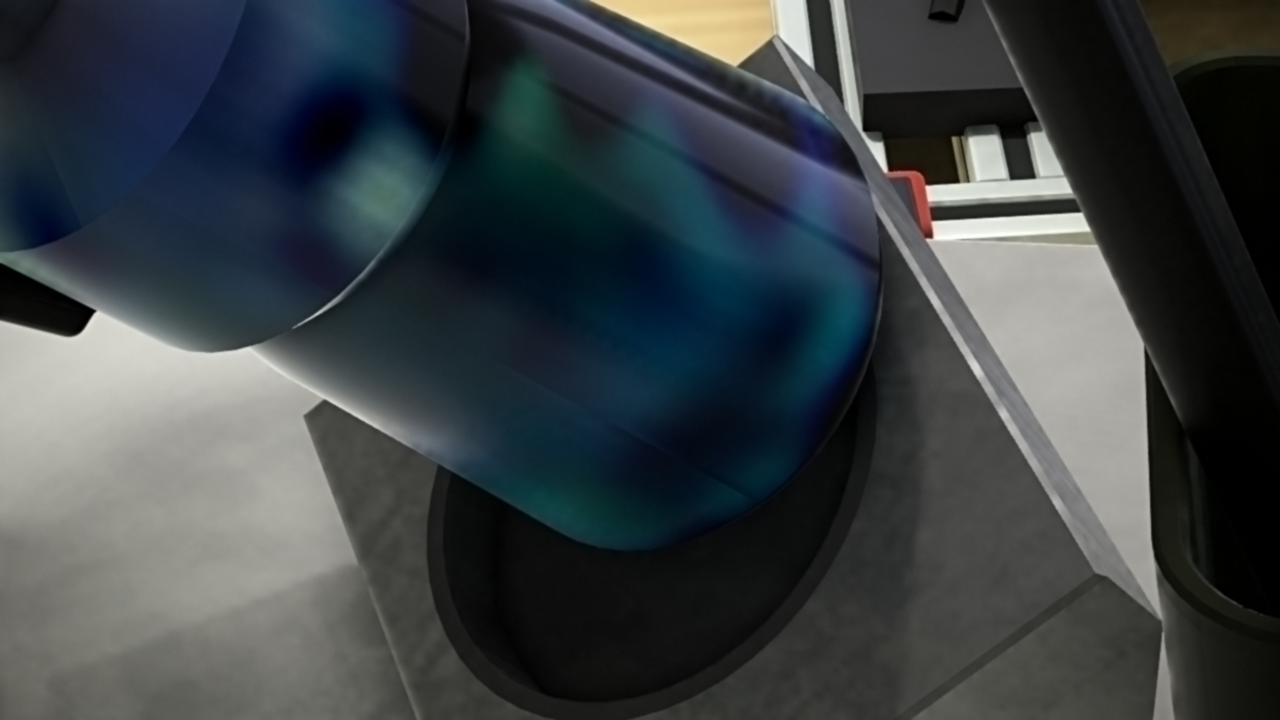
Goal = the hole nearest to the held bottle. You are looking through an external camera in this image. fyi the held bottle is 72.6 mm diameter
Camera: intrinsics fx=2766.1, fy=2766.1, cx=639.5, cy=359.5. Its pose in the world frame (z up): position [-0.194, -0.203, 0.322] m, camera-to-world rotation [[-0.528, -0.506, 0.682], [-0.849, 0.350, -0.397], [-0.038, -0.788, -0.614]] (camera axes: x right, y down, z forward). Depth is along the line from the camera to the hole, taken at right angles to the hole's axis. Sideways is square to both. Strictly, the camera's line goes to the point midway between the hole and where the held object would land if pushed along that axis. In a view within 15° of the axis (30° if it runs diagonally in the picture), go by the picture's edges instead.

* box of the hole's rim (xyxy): [442, 247, 855, 702]
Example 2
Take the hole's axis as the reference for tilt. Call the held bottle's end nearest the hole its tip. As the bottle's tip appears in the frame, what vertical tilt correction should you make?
Tip tilted down
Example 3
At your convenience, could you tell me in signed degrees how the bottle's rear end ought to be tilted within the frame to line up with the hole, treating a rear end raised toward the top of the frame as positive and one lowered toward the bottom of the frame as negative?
+7.5°
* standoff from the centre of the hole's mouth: 6.5 mm
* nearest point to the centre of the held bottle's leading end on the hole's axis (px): (617, 450)
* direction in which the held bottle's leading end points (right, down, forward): [0.60, 0.29, 0.75]
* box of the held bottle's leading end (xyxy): [513, 106, 887, 545]
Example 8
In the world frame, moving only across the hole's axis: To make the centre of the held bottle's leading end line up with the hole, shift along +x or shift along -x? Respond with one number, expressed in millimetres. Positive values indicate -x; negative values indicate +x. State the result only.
5.5
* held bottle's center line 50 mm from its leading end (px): (473, 209)
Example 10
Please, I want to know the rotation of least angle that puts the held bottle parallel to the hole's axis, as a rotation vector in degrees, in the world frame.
[7, 2, -2]
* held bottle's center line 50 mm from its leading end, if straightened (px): (494, 164)
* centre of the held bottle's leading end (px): (692, 321)
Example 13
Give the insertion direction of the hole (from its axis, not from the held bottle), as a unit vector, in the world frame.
[0.00, -0.61, -0.79]
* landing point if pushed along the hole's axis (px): (715, 340)
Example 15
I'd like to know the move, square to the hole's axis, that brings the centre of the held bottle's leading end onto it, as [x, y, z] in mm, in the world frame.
[-5.5, 17.0, -13.0]
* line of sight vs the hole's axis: 41.9 deg
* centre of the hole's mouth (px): (641, 467)
